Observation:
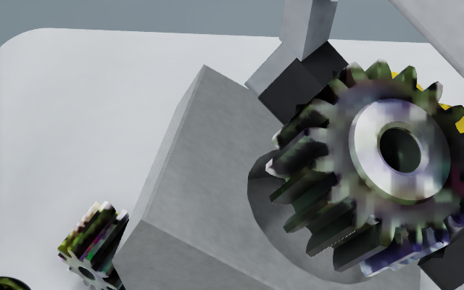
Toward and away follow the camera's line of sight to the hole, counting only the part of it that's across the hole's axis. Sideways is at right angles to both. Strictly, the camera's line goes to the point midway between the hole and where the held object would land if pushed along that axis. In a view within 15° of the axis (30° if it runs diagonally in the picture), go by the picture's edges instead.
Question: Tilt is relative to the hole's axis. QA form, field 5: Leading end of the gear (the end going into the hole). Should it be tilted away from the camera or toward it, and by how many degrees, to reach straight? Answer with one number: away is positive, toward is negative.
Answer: -20°
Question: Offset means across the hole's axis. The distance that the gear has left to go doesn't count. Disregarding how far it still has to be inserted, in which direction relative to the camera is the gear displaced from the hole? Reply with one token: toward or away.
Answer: toward
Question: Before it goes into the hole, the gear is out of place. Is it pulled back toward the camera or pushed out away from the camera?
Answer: Pulled back
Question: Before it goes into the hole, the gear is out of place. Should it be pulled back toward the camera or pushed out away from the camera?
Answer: Pushed out
